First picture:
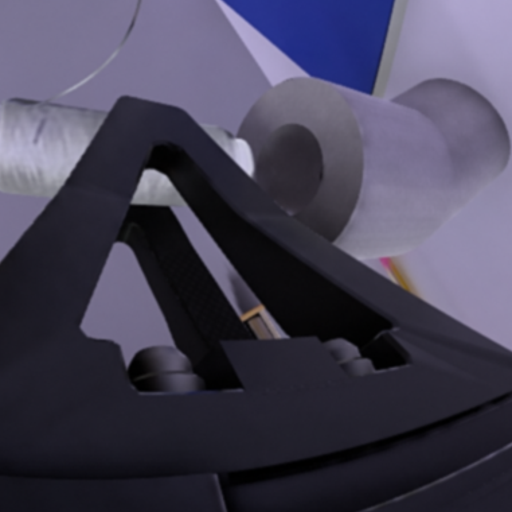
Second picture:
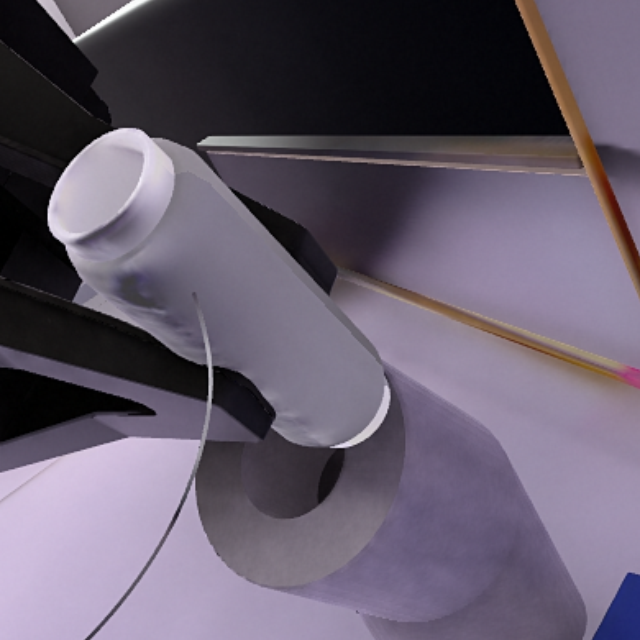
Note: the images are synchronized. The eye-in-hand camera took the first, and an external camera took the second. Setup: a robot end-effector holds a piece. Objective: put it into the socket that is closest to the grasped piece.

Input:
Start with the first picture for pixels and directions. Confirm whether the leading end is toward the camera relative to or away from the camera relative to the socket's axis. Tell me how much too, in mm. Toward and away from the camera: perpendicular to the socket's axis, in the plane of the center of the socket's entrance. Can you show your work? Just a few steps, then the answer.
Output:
The first picture: leading end at (237, 169), socket at (287, 169)
The second picture: leading end at (345, 403), socket at (290, 456)
Let g be the gap along the axis, d the offset away from the first picture's camera, and s the offset downward in the first picture
s ≈ 1.5 mm
In the first picture it looks 11.5 mm out along the axis: 0.71 g + 0.71 d - 0.01 s = 11.5
In the second picture it looks -4.4 mm out along the axis: 0.63 g - 0.55 d + 0.55 s = -4.4
Solving: g = 3.1 mm, d = 13.1 mm
Answer: away, 13.1 mm

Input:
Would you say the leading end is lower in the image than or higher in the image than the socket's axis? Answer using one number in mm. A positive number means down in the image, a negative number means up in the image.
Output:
1.5

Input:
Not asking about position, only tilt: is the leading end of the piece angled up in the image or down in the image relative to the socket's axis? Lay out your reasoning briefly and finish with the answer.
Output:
Leading end at (237, 169)
50 mm back along its center line: (15, 146)
If it were straight, that would be at (23, 133)
The difference has a component of 14.6 px down in the image
At about 5.33 px/mm, that's 14.6 / 5.33 = 2.7 mm
Its tail end leans asin(2.7 / 50) = 3° that way, so its leading end points up in the image
Answer: up

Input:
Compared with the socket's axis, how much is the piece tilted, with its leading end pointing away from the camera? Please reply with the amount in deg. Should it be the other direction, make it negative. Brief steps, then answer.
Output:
If it were straight, the piece would be seen about 51° from end-on
It's seen about 59° from end-on
Its tail end leans 59 - 51 = 8° away from the camera, so its leading end points toward the camera
Answer: -8
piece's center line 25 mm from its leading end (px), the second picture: (260, 326)
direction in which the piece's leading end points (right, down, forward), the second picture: [0.57, 0.45, 0.69]
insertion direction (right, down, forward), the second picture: [0.67, 0.34, 0.66]
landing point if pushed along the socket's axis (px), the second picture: (356, 409)
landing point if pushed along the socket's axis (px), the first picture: (246, 170)
